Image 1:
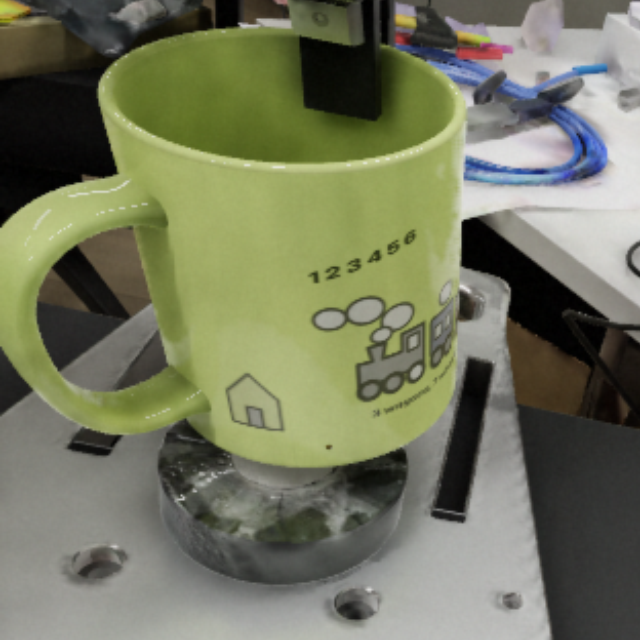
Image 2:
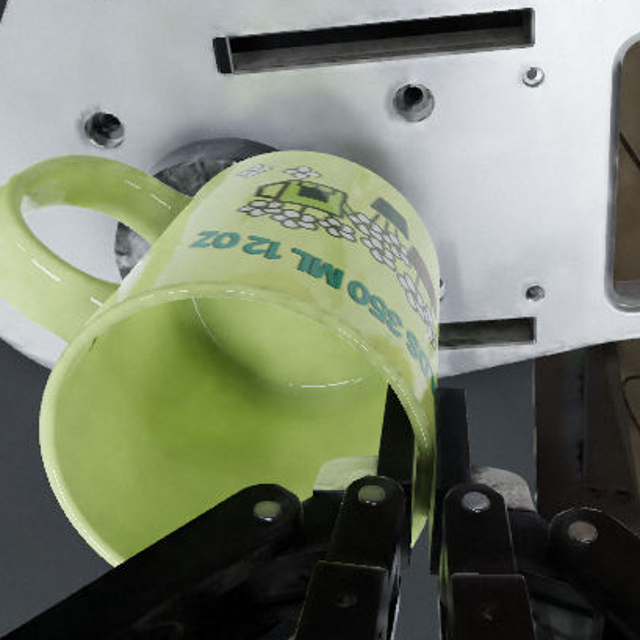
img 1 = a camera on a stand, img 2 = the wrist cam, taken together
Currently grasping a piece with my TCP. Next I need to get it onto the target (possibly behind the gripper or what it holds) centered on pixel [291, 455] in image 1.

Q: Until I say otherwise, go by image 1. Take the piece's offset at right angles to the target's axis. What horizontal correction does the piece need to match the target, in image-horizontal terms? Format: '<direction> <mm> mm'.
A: left 7 mm
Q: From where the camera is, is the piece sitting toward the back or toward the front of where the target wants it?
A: back
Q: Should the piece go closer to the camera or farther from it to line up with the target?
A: Closer
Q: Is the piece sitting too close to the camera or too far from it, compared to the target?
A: Too far
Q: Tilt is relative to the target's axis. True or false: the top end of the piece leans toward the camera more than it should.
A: True
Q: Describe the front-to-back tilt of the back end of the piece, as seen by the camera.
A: Leaning toward the camera
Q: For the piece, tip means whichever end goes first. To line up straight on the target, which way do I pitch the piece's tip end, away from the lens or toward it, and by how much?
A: Toward the lens, 2°
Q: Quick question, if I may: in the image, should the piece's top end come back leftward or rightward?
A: It should come back 8° rightward.
